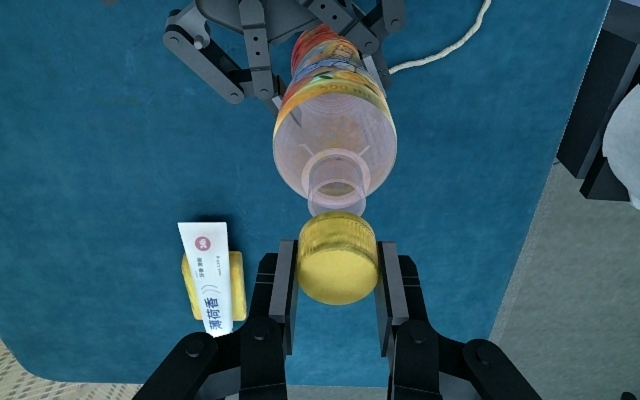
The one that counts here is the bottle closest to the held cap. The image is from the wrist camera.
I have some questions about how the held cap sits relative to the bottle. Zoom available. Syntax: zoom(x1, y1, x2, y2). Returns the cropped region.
zoom(260, 150, 430, 320)
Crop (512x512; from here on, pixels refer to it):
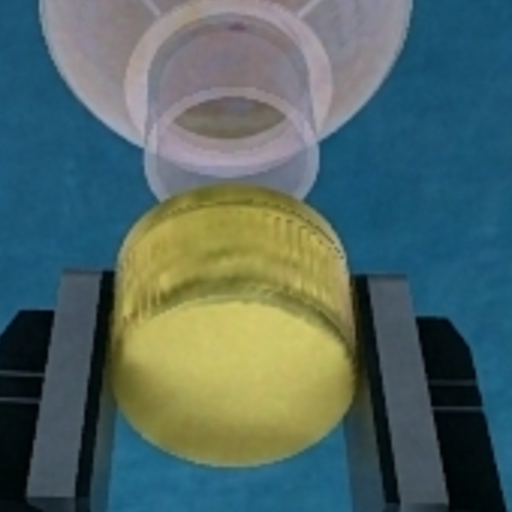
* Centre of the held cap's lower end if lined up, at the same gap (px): (233, 252)
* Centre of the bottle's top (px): (231, 161)
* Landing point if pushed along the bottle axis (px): (229, 186)
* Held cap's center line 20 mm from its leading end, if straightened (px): (233, 385)
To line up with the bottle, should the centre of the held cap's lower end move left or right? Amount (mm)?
Right, 0.3 mm
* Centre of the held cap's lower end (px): (231, 278)
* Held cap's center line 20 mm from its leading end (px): (234, 384)
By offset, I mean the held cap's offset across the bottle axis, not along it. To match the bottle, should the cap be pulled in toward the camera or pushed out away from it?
Pulled in
